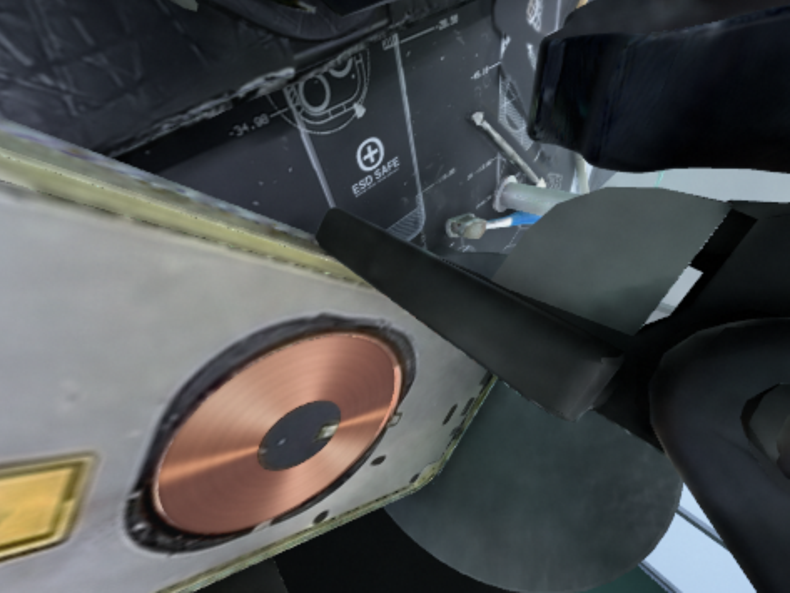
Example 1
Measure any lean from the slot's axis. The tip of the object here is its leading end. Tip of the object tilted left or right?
Right
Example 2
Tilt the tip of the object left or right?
Left
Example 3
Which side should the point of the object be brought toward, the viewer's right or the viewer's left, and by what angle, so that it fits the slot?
The viewer's left, 18°
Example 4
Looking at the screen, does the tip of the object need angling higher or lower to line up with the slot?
Higher
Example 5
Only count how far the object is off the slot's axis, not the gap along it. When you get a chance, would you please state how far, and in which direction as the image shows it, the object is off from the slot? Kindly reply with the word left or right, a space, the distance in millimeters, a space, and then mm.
right 2.0 mm
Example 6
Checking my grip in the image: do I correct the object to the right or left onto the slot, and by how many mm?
Left, 2.0 mm
